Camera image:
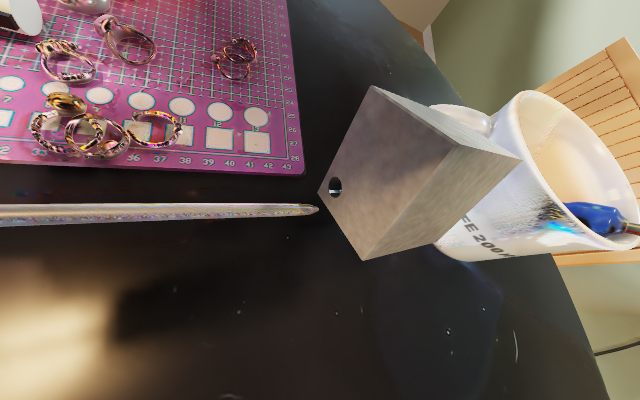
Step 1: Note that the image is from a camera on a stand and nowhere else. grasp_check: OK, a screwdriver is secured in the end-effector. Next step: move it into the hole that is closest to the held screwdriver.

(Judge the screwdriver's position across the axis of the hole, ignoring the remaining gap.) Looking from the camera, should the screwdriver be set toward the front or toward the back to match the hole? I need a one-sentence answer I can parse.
It should be set toward the front.
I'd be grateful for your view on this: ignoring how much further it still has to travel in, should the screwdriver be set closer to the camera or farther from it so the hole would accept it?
closer
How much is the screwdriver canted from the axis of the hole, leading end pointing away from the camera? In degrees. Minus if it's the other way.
-9
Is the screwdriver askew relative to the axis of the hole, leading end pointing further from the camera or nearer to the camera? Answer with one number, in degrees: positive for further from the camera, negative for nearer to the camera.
-9
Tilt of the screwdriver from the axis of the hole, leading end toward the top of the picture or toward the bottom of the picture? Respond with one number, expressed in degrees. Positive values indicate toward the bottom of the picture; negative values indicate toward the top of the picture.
3
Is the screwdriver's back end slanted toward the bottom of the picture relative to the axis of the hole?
no
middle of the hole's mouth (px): (334, 186)
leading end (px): (318, 209)
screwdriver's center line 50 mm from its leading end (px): (140, 208)
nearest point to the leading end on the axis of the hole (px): (319, 186)
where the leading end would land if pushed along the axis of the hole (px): (333, 208)
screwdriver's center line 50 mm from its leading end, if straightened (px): (134, 220)
